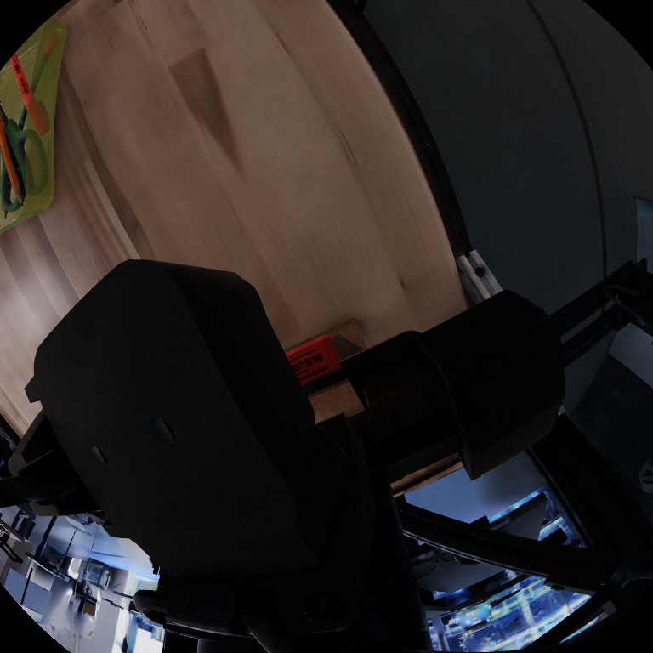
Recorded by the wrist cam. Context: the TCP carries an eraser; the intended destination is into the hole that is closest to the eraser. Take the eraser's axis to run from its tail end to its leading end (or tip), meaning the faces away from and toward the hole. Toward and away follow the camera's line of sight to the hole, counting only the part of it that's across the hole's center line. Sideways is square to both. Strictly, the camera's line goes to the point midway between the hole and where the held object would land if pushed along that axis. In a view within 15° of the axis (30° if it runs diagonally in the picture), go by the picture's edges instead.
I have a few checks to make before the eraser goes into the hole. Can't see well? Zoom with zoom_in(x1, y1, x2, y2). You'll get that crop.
zoom_in(260, 320, 380, 440)
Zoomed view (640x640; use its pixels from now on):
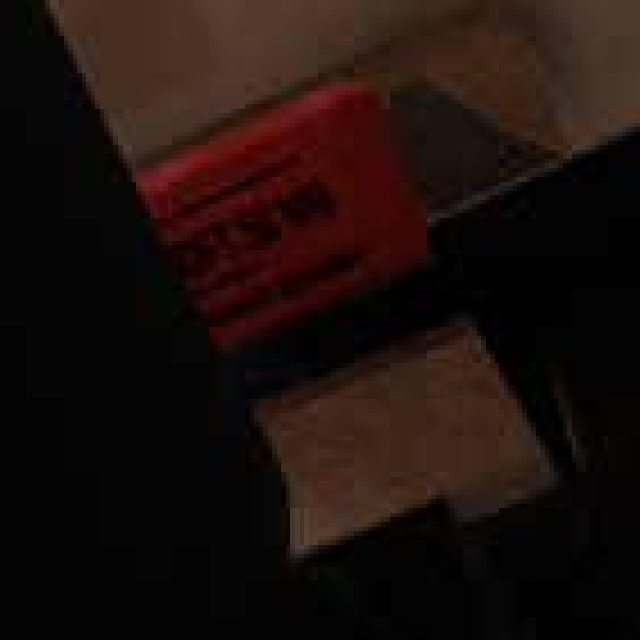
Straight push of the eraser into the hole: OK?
No. Tilt the eraser's tail end 5° towards the camera, pivoting on its leading end. Then push it straight in.
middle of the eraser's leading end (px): [276, 304]
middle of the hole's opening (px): [303, 351]
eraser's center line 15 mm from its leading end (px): [211, 199]
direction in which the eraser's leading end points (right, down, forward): [0.45, 0.83, 0.33]
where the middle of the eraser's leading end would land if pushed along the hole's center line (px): [305, 350]
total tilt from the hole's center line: 5°
